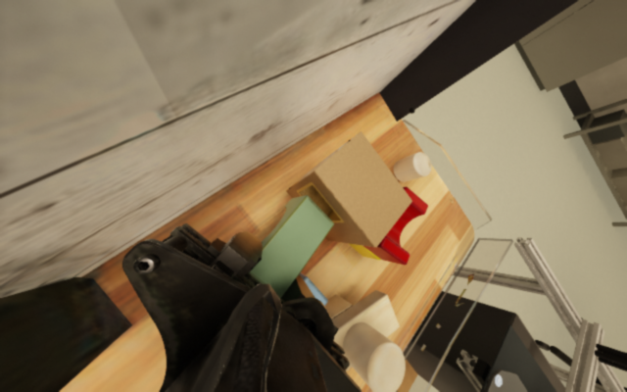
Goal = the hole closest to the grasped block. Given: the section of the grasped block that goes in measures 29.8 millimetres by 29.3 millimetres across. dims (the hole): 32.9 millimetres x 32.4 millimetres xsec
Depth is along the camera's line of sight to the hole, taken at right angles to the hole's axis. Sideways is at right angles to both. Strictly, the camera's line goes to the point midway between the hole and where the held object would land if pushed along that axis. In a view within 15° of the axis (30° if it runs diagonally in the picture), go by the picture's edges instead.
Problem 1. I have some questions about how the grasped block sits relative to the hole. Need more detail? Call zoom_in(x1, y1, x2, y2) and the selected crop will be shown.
zoom_in(230, 140, 400, 310)
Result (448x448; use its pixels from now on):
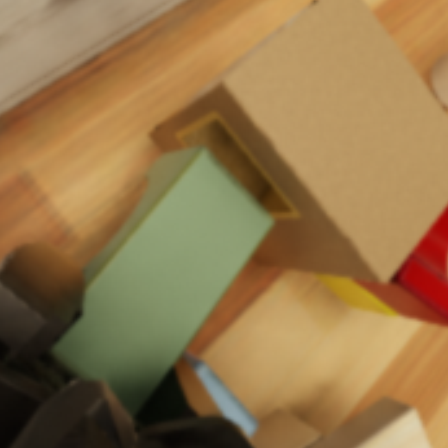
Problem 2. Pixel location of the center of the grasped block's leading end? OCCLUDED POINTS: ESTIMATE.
(217, 183)
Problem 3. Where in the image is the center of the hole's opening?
(232, 172)
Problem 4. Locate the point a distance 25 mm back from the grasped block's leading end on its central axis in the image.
(162, 252)
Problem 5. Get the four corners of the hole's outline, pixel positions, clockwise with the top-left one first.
(180, 138), (217, 118), (293, 211), (244, 215)
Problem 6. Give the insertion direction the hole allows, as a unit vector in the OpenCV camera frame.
[0.68, -0.63, 0.38]
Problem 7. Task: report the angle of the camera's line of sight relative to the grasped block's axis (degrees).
71
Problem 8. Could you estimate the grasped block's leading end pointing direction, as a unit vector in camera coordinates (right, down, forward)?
[0.59, -0.71, 0.38]
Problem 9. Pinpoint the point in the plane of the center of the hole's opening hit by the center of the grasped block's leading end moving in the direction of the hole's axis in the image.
(233, 168)
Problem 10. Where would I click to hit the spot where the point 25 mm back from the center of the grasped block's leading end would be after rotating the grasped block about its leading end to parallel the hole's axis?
(154, 244)
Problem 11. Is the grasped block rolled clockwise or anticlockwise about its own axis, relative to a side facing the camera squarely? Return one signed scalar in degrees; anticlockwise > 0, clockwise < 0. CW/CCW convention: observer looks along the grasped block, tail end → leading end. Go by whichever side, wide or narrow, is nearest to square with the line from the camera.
-20
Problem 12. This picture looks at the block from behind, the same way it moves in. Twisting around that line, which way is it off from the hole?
Clockwise.
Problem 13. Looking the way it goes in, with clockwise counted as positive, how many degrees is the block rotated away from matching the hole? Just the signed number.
+6
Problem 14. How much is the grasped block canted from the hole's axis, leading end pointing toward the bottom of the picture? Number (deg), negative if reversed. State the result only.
-7
